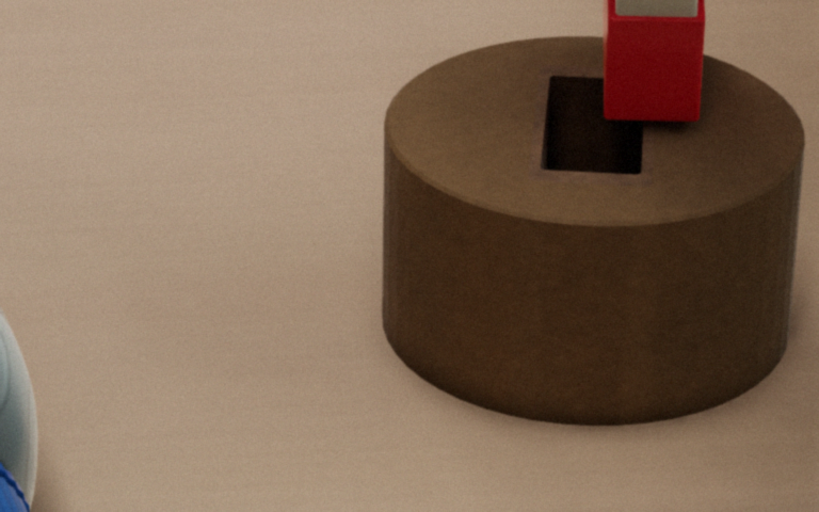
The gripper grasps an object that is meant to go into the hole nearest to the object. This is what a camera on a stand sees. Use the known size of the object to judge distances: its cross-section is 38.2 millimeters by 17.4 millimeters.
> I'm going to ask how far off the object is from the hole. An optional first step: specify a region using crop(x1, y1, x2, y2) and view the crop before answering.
crop(470, 0, 800, 330)
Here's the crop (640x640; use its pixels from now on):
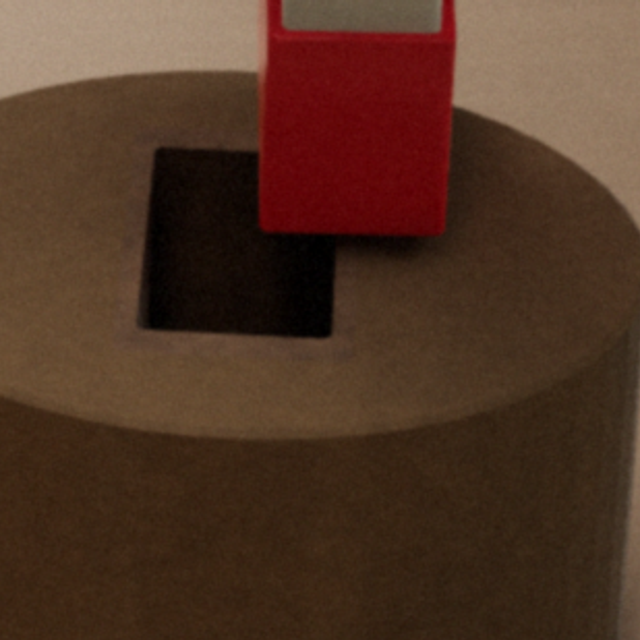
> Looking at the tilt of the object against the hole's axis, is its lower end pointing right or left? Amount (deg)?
0°
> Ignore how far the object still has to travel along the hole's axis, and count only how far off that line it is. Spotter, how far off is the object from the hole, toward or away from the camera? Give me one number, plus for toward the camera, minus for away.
-17 mm
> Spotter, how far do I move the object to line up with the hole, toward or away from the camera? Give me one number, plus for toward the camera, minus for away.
+17 mm
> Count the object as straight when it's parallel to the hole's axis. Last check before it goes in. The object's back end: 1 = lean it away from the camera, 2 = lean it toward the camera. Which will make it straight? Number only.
1
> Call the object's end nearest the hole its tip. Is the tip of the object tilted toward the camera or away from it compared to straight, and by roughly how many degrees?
Away from the camera, 7°
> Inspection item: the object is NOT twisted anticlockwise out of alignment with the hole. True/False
False
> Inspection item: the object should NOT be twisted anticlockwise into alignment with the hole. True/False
True
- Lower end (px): (348, 126)
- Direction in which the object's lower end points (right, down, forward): [0.00, 0.81, 0.59]
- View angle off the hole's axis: 64°
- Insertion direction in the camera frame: [-0.01, 0.88, 0.48]
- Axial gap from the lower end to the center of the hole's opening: 4 mm
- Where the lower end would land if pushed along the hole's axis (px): (346, 165)
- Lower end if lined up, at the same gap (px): (242, 200)
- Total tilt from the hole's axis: 7°
